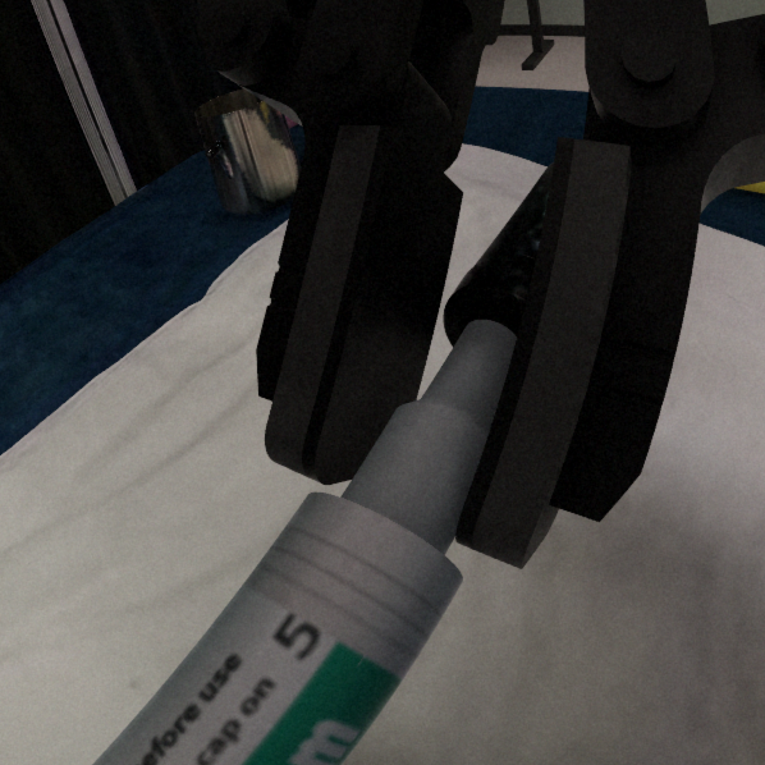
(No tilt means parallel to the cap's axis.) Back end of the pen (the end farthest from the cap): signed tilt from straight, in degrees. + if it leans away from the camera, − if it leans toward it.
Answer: 8°

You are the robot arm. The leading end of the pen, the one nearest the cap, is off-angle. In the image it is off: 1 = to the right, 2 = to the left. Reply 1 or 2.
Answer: 2

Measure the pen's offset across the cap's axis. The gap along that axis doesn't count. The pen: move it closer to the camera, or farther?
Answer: Farther
